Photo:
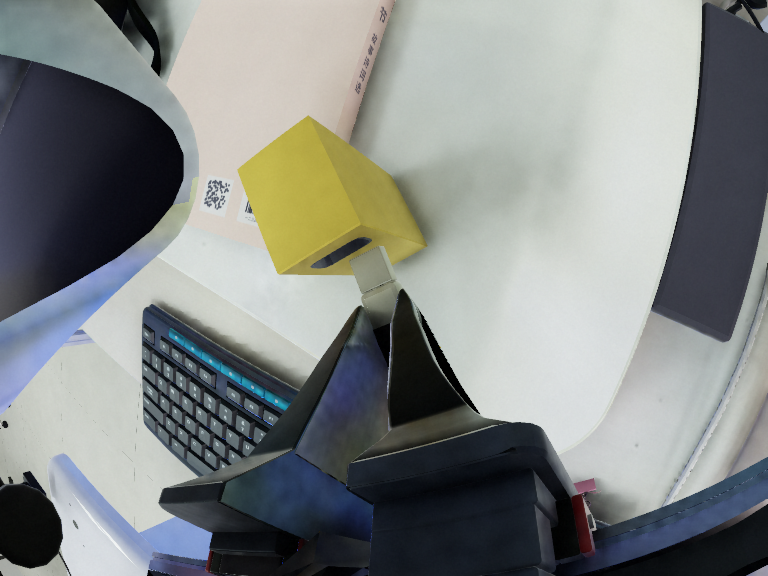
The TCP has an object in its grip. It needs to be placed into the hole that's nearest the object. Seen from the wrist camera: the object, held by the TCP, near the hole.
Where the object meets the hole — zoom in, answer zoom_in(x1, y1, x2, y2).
zoom_in(290, 190, 460, 360)
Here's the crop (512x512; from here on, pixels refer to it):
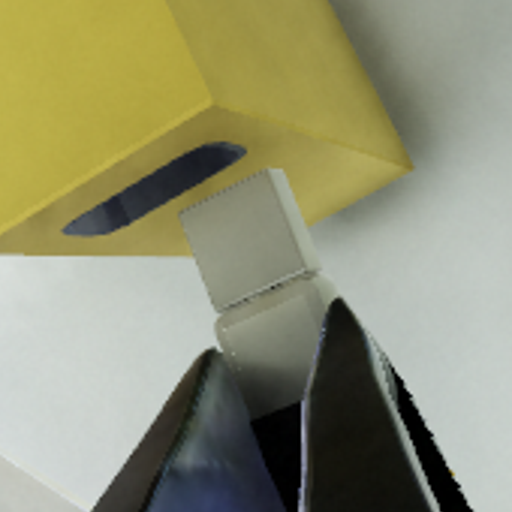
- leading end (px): (229,190)
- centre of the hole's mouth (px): (154,191)
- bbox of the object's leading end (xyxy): [174, 165, 284, 213]
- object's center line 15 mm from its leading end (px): (279,318)
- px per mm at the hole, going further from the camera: 2.2
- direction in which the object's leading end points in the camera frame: [-0.36, -0.92, 0.11]
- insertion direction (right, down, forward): [-0.43, -0.89, 0.13]
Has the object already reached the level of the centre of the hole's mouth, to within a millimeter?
no
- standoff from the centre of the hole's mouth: 4.4 mm
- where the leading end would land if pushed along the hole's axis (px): (212,154)
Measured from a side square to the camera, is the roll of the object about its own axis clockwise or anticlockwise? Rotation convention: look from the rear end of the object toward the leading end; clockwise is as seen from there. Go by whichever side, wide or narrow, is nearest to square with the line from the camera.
anticlockwise
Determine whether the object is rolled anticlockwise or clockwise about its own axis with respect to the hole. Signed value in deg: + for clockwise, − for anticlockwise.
-4
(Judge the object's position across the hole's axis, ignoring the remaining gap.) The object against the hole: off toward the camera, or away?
toward the camera
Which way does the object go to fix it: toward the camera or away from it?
Away from the camera, 3.7 mm.
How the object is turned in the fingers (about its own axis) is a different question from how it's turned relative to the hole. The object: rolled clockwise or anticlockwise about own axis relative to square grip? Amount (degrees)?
1° anticlockwise
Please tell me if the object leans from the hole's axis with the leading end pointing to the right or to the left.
right
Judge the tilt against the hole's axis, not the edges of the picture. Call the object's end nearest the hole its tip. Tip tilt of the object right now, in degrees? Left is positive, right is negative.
-4°
